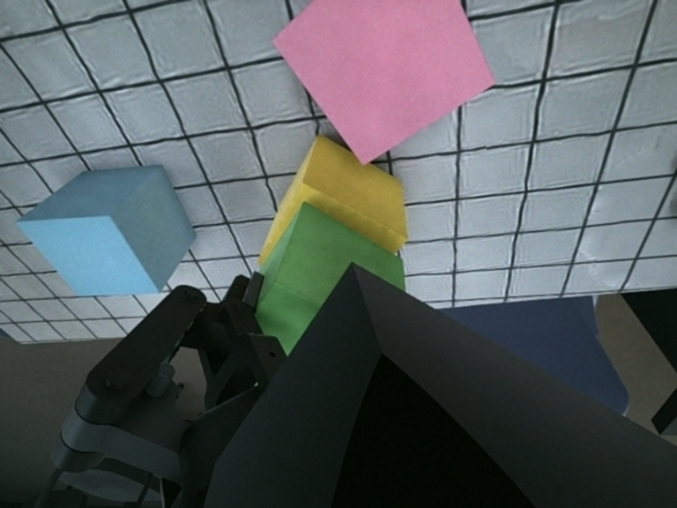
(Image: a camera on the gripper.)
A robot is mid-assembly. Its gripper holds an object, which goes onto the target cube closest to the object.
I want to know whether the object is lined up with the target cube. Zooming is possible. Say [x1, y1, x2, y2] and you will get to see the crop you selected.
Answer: [230, 110, 490, 370]
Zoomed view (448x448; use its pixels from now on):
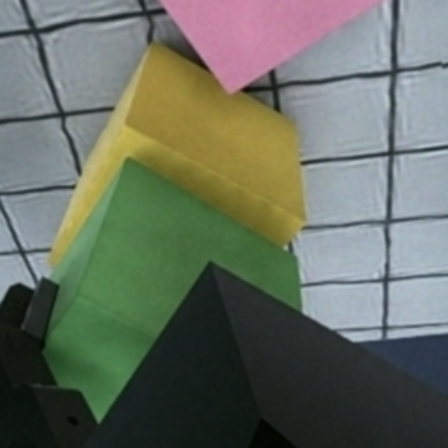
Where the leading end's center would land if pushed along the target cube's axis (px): [164, 265]
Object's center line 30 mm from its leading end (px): [152, 329]
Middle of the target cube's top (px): [169, 245]
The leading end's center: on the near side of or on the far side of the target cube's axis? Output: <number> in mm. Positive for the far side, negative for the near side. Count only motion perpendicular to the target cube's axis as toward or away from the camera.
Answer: 10.2
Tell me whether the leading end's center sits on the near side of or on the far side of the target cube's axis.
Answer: Far side
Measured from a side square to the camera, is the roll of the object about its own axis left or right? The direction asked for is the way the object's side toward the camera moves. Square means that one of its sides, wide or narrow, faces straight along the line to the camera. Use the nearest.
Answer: Right
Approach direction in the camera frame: [0.09, -0.64, 0.76]
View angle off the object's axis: 38°
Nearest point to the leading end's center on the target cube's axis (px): [168, 253]
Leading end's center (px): [163, 273]
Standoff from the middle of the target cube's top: 4.2 mm
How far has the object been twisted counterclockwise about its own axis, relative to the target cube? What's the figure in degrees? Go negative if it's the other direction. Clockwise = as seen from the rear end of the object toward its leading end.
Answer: -2
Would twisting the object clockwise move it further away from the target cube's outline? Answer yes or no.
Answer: Yes
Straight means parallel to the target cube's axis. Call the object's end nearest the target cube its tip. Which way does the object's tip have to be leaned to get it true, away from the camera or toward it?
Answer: Toward
